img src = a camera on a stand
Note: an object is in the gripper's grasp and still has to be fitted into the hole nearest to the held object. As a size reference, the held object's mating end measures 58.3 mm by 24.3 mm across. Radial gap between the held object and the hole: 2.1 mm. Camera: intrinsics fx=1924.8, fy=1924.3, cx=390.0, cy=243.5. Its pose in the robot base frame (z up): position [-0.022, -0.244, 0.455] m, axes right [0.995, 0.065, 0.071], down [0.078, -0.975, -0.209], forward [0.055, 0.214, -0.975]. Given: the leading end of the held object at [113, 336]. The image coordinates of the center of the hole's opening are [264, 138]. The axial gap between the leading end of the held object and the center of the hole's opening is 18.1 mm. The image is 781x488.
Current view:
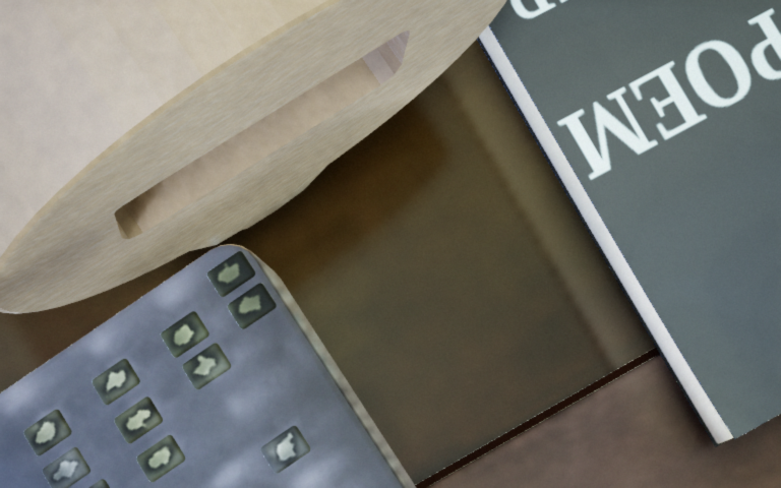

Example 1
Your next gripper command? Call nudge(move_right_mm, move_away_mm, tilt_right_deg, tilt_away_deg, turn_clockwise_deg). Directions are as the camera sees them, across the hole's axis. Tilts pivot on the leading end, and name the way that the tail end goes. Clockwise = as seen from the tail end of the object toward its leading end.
nudge(41.6, 14.2, 1, 7, 11)

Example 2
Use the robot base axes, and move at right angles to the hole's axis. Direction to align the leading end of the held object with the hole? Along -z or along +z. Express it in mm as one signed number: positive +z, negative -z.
-10.3

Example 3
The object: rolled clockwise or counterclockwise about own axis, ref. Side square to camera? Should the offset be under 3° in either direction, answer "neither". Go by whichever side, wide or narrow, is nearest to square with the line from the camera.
Counterclockwise

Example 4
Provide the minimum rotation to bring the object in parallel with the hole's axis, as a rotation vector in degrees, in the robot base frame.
[6, 4, 1]

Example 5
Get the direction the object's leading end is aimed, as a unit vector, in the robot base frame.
[-0.58, 0.80, -0.13]

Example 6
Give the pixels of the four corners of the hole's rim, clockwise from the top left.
[113, 210], [411, 26], [399, 73], [123, 244]

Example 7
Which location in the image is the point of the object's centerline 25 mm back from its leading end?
[187, 456]

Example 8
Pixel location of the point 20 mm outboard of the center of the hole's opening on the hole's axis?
[324, 227]

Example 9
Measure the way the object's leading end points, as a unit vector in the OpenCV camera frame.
[-0.54, -0.80, 0.26]

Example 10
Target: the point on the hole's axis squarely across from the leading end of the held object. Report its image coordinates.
[318, 219]

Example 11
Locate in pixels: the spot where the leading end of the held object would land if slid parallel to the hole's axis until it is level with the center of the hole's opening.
[58, 250]
